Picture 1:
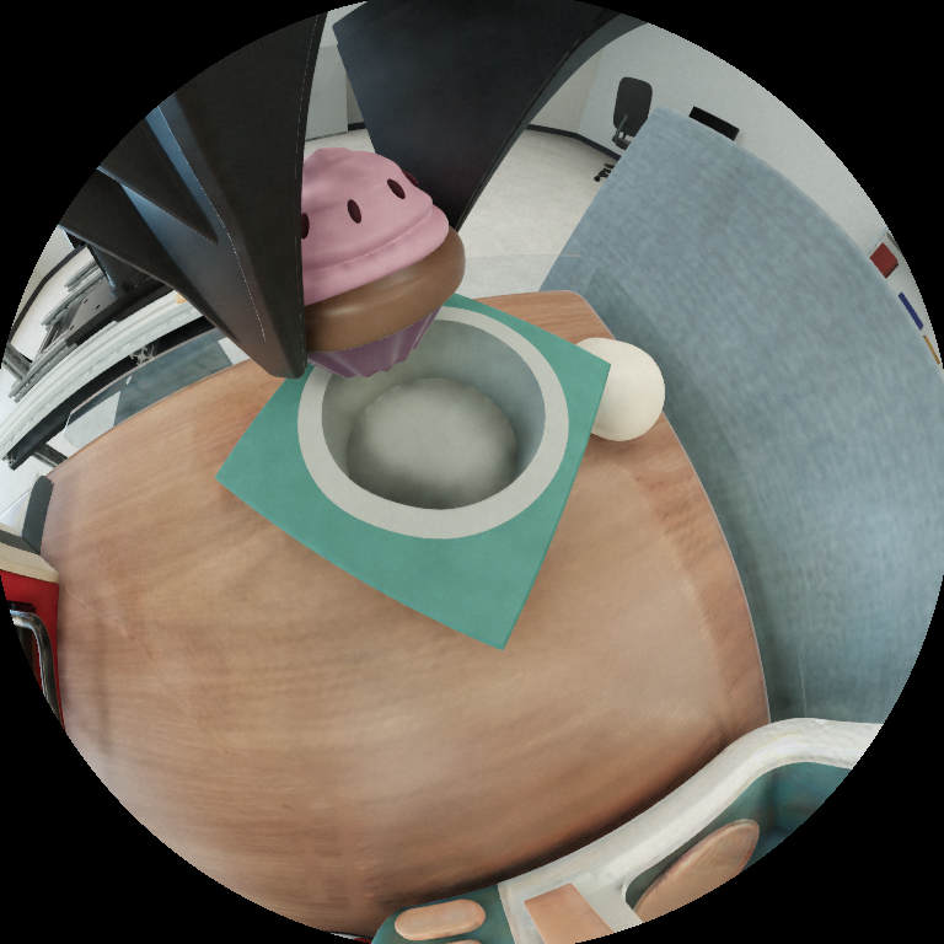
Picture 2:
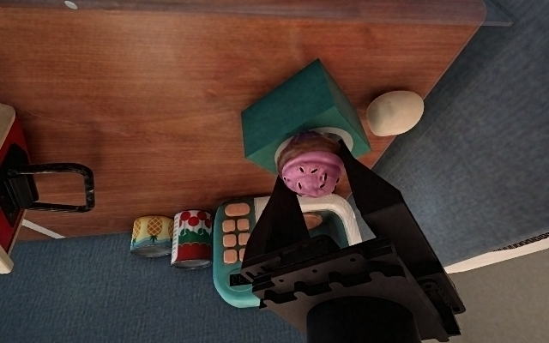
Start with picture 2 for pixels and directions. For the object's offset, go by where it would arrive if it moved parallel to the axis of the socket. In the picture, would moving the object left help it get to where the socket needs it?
No
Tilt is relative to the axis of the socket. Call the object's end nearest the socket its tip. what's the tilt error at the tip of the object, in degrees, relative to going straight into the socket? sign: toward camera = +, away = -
-9°
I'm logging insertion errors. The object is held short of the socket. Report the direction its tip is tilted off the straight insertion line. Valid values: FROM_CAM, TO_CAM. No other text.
FROM_CAM
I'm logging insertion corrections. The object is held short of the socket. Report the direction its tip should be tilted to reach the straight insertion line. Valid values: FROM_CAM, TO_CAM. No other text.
TO_CAM
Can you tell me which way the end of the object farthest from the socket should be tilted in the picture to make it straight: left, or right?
Right
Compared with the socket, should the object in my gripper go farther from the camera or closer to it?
It should go farther from the camera.
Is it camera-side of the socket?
Yes.
